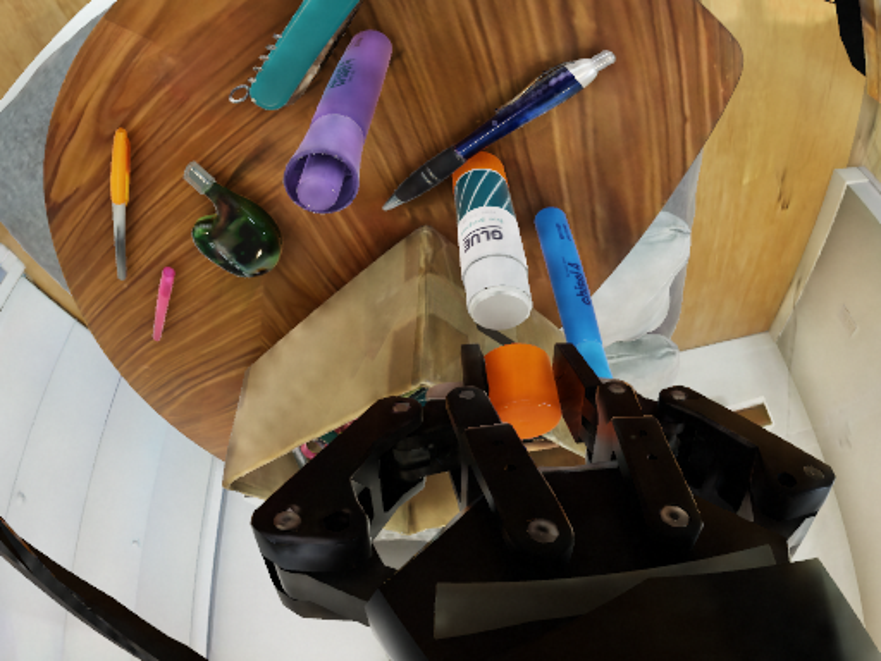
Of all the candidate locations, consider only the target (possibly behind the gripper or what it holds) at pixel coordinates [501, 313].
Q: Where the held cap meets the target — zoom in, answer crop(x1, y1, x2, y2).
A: crop(380, 290, 580, 490)
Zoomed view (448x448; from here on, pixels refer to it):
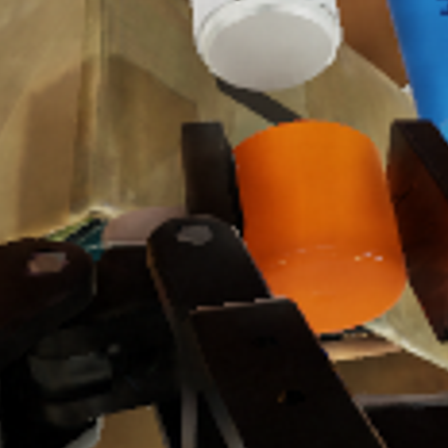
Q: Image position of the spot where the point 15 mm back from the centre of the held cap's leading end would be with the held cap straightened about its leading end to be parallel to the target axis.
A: x=311, y=246
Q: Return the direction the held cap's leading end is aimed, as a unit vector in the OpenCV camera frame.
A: [-0.01, -0.75, 0.66]
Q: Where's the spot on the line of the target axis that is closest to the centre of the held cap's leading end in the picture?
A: x=281, y=123
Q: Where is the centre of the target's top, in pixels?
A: x=272, y=53
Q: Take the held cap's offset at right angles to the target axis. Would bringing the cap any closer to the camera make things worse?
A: No
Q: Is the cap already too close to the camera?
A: No
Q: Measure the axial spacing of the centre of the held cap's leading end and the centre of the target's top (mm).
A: 14.5
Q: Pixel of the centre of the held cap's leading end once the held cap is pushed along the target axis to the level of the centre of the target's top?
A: x=292, y=103
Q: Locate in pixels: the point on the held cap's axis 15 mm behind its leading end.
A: x=311, y=243
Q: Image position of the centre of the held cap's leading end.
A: x=301, y=170
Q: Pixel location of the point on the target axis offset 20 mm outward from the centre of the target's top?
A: x=284, y=151
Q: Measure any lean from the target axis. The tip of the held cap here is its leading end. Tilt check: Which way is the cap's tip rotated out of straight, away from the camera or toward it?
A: The tip is rotated 4° away from the camera.
